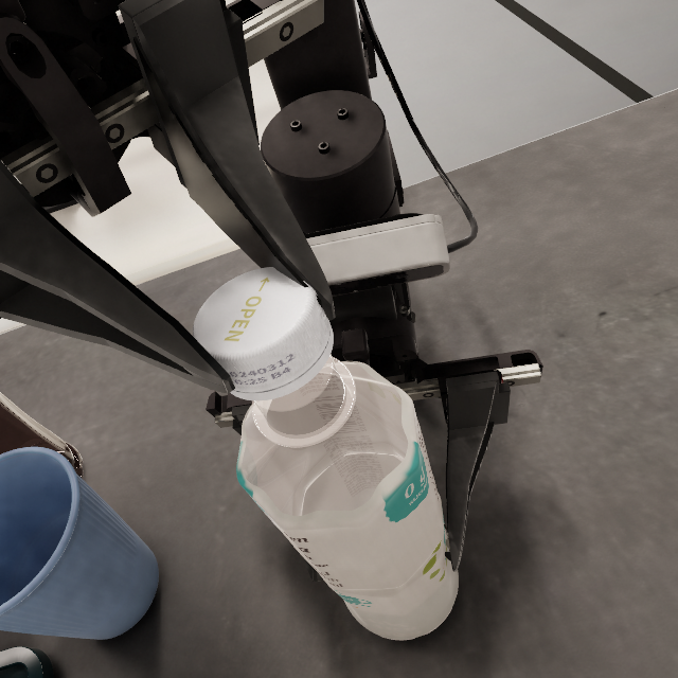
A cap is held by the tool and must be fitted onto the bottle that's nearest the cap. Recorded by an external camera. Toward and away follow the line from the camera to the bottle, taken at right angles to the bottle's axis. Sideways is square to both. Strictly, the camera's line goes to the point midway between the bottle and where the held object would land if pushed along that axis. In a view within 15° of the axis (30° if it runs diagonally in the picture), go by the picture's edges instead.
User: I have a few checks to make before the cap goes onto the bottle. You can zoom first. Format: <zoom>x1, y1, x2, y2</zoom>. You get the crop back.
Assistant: <zoom>120, 240, 380, 500</zoom>
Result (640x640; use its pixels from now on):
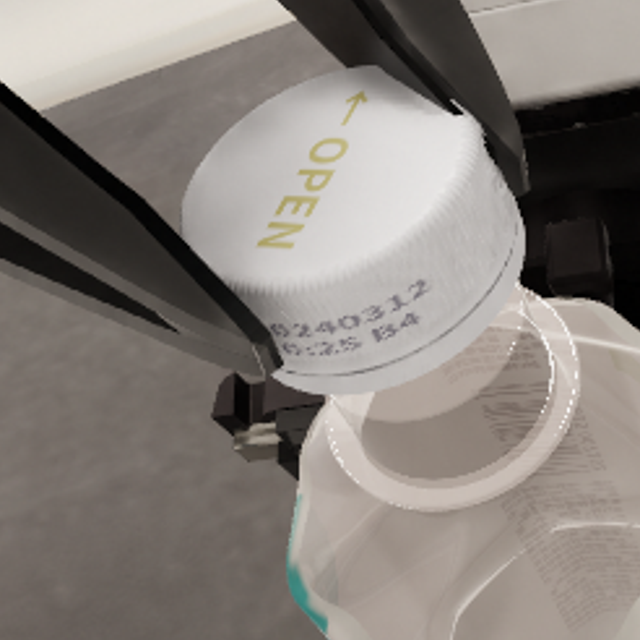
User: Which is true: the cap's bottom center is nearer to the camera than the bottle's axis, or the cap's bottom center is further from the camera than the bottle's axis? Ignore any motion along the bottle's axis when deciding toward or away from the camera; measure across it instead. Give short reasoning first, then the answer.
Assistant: Bottom at (382, 273), bottle at (416, 323)
Gap along the axis ≈ 15.1 mm
Pushed straight on, it lands at (426, 355)
Its miss has a component of 33.1 px nearer to the camera
Scale that way ≈ 7.21 px/mm
Offset = 33.1 / 7.21 = 4.6 mm
Answer: nearer
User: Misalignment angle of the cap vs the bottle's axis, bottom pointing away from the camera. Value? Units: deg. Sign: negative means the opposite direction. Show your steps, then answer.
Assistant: Bottom at (382, 273)
10 mm back along its center line: (344, 205)
If it were straight, that would be at (349, 211)
The difference has a component of 8.4 px further from the camera
At about 7.61 px/mm, that's 8.4 / 7.61 = 1.1 mm
Its upper end leans asin(1.1 / 10) = 6° that way, so its bottom points nearer to the camera
Answer: -6
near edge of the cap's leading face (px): (433, 371)
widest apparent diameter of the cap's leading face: 302 px
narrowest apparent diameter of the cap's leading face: 203 px
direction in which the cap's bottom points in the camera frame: [0.28, 0.66, 0.69]
